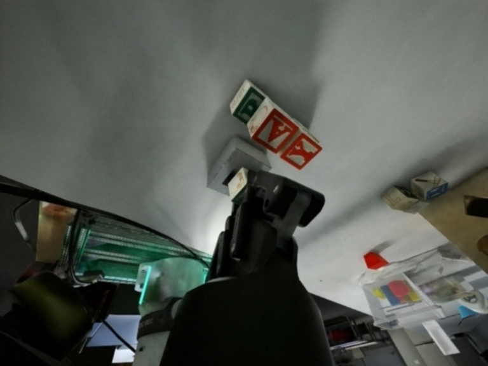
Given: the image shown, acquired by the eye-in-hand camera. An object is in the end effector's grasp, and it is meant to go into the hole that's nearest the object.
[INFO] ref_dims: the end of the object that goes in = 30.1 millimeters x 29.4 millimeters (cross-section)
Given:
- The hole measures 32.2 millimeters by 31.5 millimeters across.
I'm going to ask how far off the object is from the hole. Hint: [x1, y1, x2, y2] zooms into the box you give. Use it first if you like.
[200, 110, 300, 210]
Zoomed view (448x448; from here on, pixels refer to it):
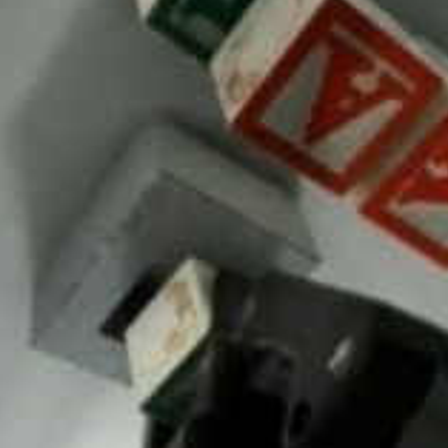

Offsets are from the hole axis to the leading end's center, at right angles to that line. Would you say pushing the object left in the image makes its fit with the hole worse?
No

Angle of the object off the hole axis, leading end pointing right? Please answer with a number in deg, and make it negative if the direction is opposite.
-4.3

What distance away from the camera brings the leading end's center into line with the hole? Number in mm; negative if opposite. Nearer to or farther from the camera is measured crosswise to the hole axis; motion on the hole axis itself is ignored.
0.7

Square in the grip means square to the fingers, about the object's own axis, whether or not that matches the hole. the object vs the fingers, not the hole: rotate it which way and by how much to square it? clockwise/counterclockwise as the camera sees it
counterclockwise, 11.4°

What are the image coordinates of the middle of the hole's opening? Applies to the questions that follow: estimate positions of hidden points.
(176,316)

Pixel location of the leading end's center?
(199,317)

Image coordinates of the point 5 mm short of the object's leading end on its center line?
(202,328)

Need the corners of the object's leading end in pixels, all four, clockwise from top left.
(189,253), (274,301), (208,373), (123,332)

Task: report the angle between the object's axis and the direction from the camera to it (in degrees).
39.2°

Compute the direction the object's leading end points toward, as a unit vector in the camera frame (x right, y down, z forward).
[-0.19, -0.61, 0.77]

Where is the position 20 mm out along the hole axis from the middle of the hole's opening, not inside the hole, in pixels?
(184,366)

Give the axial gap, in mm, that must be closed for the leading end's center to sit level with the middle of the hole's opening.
2.8 mm

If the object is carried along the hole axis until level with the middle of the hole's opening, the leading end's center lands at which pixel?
(198,310)
